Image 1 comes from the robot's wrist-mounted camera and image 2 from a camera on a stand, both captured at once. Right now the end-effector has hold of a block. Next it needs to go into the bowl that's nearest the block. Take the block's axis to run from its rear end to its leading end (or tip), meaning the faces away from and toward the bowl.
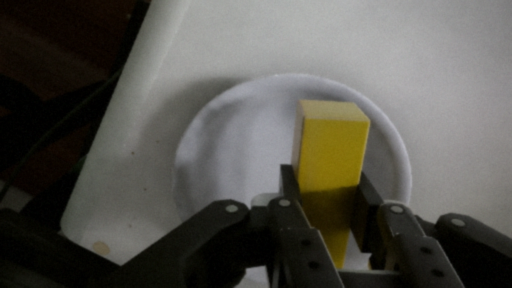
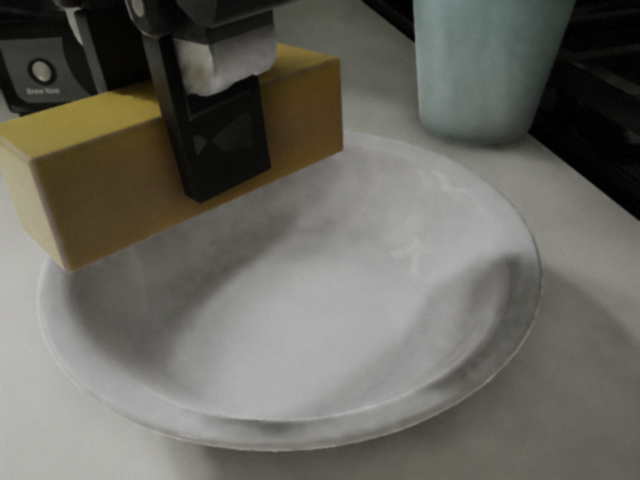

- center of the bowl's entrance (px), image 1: (288, 193)
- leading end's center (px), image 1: (315, 179)
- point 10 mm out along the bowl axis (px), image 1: (288, 201)
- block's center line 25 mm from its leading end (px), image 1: (324, 205)
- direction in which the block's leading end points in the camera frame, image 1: [0.01, -0.37, 0.93]
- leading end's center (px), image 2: (197, 188)
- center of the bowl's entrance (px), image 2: (289, 237)
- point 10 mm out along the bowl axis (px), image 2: (287, 208)
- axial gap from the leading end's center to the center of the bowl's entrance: 19.9 mm
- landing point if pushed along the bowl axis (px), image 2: (207, 249)
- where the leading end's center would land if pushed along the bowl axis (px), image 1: (312, 163)
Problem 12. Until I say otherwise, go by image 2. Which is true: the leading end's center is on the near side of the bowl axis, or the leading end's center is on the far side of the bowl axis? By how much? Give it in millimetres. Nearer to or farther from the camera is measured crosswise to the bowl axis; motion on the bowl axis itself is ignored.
near side, 1.3 mm
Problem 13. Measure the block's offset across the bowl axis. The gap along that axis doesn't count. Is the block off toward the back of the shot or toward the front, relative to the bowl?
Toward the front
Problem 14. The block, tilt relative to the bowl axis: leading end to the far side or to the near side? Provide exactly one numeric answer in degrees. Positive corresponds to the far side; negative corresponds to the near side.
-4
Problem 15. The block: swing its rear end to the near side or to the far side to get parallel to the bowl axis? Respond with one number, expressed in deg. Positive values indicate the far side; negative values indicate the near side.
-4
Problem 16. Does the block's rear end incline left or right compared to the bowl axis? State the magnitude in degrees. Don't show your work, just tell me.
left, 2°
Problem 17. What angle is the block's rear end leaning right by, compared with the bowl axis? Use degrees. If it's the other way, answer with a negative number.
-2
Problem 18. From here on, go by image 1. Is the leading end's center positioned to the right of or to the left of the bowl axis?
right
